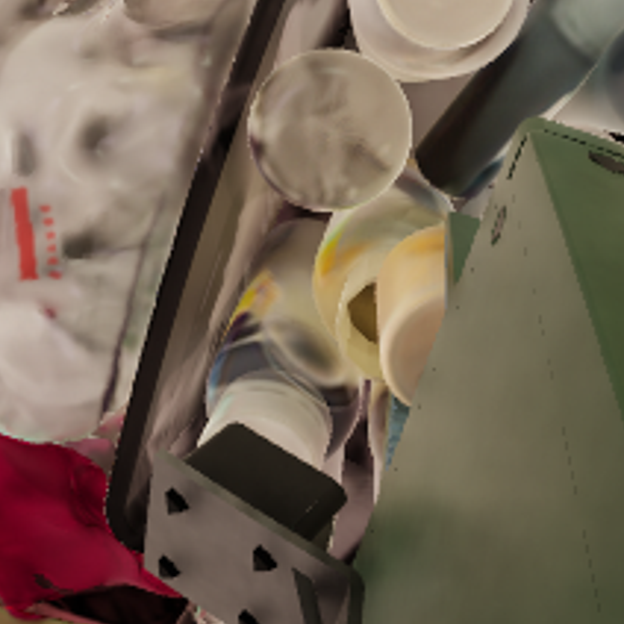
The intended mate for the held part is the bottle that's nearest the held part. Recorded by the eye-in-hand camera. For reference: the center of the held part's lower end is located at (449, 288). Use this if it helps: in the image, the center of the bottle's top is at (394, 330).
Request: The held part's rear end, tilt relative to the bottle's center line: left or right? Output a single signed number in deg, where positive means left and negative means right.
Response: -1
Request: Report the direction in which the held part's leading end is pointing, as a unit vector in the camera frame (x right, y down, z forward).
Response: [-0.13, -0.51, 0.85]
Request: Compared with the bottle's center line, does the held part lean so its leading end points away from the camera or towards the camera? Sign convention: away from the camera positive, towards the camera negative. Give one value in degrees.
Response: -14
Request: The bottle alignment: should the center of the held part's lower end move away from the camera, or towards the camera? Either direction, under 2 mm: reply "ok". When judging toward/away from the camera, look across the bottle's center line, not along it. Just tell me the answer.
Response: Away
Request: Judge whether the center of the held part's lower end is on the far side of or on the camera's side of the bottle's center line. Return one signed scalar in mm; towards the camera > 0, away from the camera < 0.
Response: 13.3
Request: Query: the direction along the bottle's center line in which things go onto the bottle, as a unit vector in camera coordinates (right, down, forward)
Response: [-0.09, -0.28, 0.96]
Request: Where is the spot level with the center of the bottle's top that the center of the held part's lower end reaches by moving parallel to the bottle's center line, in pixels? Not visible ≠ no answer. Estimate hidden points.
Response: (447, 280)
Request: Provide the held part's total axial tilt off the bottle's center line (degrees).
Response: 14
